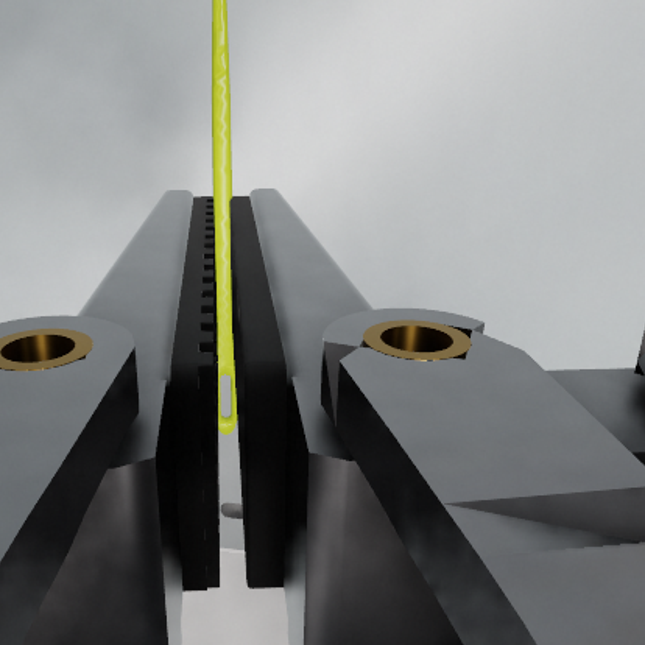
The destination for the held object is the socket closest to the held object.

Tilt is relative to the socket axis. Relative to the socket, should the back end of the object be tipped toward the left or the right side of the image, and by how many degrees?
Toward the right side, 11.0 degrees
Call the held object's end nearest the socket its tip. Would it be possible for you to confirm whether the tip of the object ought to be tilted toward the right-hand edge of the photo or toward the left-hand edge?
It ought to be tilted toward the left-hand edge.
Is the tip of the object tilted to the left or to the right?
The tip is tilted to the right.
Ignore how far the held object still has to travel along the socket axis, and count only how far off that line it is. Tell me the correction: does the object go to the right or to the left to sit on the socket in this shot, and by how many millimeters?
To the right, 5 millimeters
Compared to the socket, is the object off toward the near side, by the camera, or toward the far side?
Toward the near side, 4 mm.
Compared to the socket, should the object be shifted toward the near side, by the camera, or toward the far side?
Toward the far side, 4 mm.
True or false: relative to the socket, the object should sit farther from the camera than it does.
True
